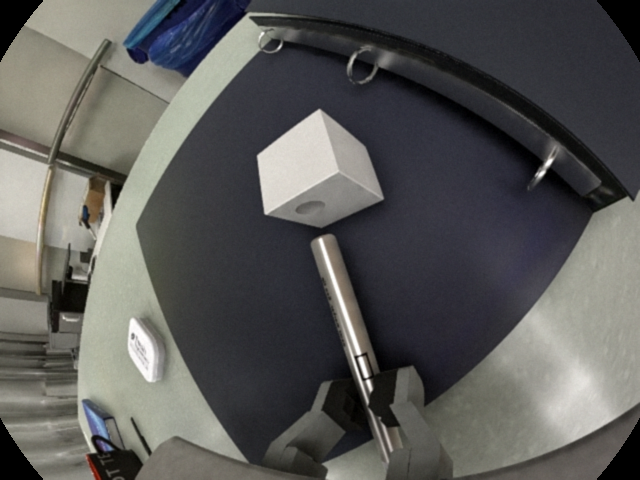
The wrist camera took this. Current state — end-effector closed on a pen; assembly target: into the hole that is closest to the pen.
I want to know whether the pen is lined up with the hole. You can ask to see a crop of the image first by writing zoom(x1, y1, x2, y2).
zoom(240, 190, 420, 370)
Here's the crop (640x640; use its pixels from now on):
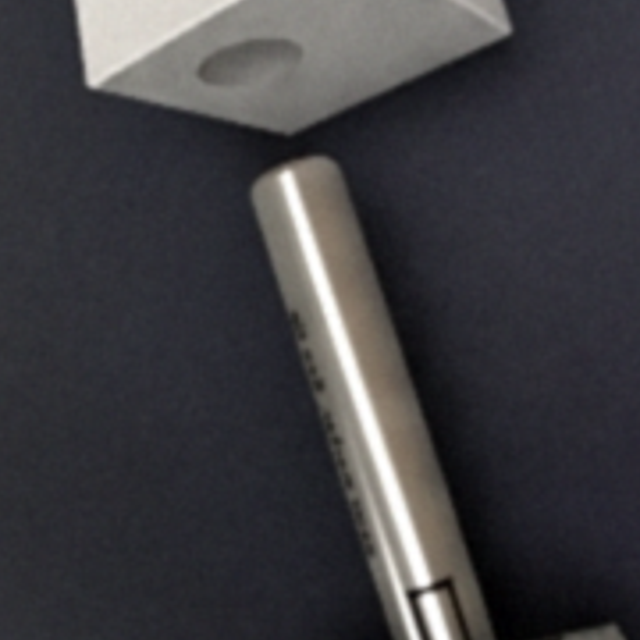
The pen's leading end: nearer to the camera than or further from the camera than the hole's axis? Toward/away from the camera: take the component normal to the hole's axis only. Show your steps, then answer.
Leading end at (292, 173), hole at (250, 63)
Gap along the axis ≈ 13.0 mm
Pushed straight in, it lands at (270, 73)
Its miss has a component of 14.3 px further from the camera
Scale that way ≈ 3.31 px/mm
Offset = 14.3 / 3.31 = 4.3 mm
Final answer: Further
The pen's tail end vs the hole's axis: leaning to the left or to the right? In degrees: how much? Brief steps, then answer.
Leading end at (292, 173)
50 mm back along its center line: (427, 587)
If it were straight, that would be at (388, 598)
The difference has a component of 40.9 px to the right
At about 9.06 px/mm, that's 40.9 / 9.06 = 4.5 mm
Its tail end leans asin(4.5 / 50) = 5° that way, so its leading end points to the left
Final answer: 5° right
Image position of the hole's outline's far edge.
(255, 83)
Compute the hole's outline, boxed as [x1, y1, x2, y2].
[197, 37, 303, 86]
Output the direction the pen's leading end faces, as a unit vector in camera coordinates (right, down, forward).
[-0.30, -0.91, 0.28]
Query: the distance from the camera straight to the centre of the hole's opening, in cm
10.5 cm
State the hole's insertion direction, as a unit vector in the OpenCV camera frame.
[-0.21, -0.94, 0.28]
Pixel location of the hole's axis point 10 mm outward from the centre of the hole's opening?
(268, 142)
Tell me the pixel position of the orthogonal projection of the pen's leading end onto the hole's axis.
(273, 166)
